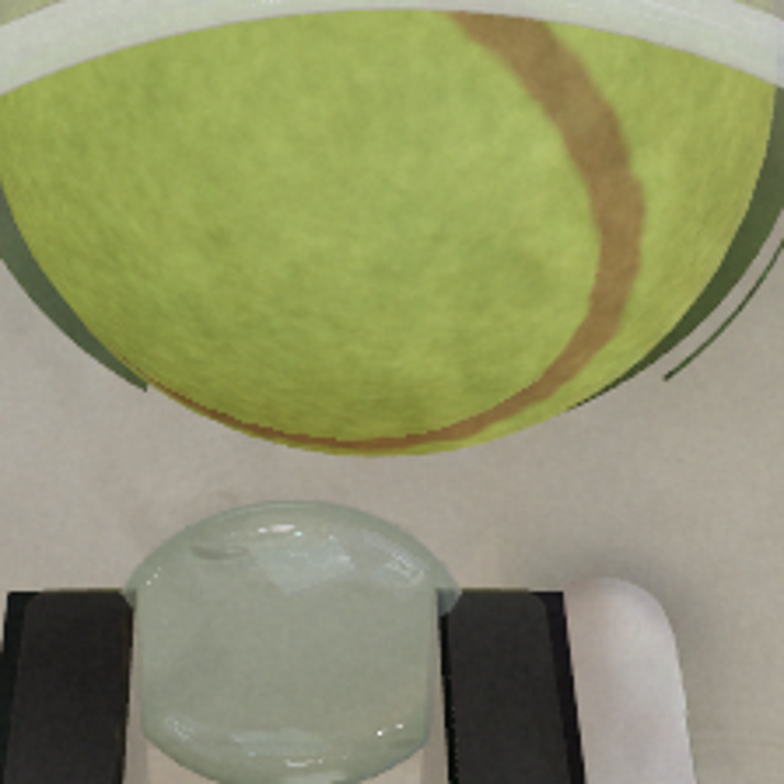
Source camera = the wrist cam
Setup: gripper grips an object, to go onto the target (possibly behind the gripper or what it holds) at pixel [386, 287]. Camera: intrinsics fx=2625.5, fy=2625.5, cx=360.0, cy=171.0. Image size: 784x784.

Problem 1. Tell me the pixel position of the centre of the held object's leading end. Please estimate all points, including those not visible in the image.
(290, 613)
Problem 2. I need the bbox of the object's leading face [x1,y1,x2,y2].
[117, 481, 462, 735]
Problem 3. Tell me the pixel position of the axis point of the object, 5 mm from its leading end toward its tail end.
(291, 675)
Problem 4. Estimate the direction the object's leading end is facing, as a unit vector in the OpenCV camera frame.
[-0.02, -0.56, 0.83]
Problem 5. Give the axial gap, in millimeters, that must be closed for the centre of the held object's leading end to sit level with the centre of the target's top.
40.4 mm
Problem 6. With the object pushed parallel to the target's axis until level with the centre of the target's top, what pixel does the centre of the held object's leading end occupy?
(297, 226)
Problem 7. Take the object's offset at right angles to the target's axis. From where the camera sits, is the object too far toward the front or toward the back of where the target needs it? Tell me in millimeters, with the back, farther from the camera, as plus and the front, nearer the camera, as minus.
-5.4 mm
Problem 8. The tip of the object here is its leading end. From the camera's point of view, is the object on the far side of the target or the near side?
The near side
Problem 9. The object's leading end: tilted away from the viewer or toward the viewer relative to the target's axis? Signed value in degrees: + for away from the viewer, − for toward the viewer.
-1.5
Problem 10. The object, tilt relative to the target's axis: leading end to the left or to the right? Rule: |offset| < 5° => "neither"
neither
